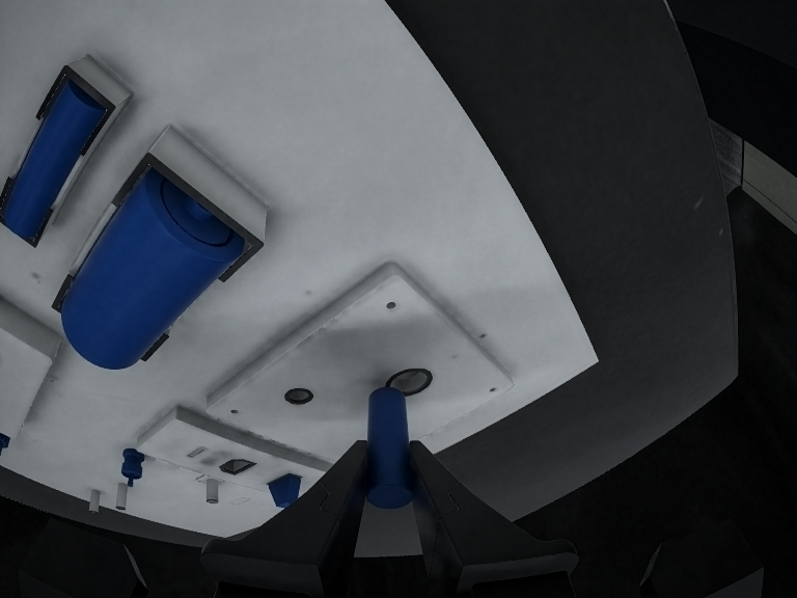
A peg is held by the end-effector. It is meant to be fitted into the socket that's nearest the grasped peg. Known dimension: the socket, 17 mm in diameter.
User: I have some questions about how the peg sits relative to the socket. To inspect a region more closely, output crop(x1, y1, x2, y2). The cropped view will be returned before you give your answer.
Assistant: crop(320, 350, 510, 540)
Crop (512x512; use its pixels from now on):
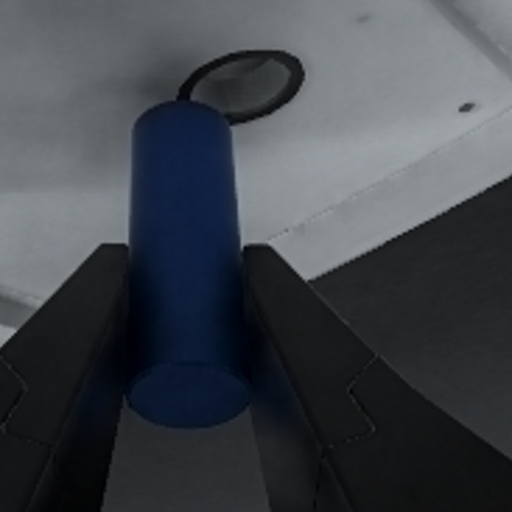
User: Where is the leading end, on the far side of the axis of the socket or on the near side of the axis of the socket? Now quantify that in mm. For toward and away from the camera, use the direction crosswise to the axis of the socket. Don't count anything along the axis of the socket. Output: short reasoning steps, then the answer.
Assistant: Leading end at (181, 135), socket at (241, 89)
Gap along the axis ≈ 8.4 mm
Pushed straight in, it lands at (171, 92)
Its miss has a component of 14.0 px to the near side
Scale that way ≈ 3.26 px/mm
Offset = 14.0 / 3.26 = 4.3 mm
So: near side, 4.3 mm
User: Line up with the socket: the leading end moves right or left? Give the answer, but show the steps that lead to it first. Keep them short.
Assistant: Leading end at (181, 135), socket at (241, 89)
Gap along the axis ≈ 8.4 mm
Pushed straight in, it lands at (171, 92)
Its miss has a component of 68.3 px left
Scale that way ≈ 6.06 px/mm
Offset = 68.3 / 6.06 = 11.3 mm
So: right
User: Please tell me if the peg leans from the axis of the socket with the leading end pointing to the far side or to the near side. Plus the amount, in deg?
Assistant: far side, 17°
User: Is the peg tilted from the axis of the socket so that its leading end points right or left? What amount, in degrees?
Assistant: right, 8°
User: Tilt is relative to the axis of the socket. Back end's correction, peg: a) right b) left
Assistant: a
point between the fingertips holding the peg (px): (194, 261)
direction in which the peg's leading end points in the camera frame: [-0.04, -0.48, 0.88]
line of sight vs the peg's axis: 43°
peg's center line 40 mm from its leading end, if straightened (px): (238, 367)
